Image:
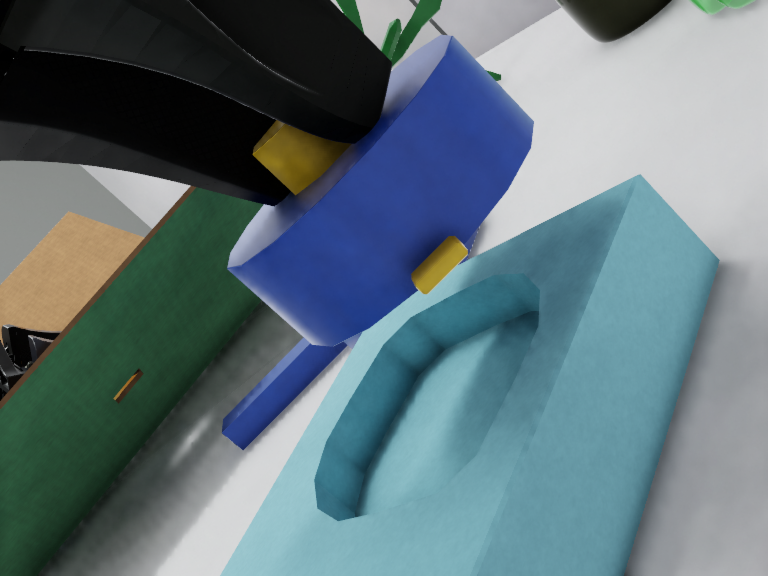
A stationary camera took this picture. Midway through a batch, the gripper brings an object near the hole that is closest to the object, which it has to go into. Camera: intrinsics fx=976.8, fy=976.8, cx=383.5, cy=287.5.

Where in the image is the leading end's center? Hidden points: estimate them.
[417, 229]
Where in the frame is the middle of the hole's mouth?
[421, 389]
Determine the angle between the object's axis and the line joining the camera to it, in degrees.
75.9
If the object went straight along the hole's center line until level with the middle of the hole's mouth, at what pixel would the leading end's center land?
[493, 303]
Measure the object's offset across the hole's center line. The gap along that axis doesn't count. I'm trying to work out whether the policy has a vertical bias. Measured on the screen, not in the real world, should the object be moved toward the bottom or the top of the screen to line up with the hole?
Bottom
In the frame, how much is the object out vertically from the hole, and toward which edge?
26.6 mm, toward the top edge
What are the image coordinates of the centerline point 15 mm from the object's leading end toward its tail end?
[371, 185]
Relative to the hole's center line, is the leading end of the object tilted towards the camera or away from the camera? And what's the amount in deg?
1.2° towards
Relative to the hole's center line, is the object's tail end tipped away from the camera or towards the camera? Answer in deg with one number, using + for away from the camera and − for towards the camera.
1.2
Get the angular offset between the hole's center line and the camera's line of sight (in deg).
68.2
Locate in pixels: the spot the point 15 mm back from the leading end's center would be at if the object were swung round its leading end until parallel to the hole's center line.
[371, 185]
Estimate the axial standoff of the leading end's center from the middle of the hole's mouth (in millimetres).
26.2
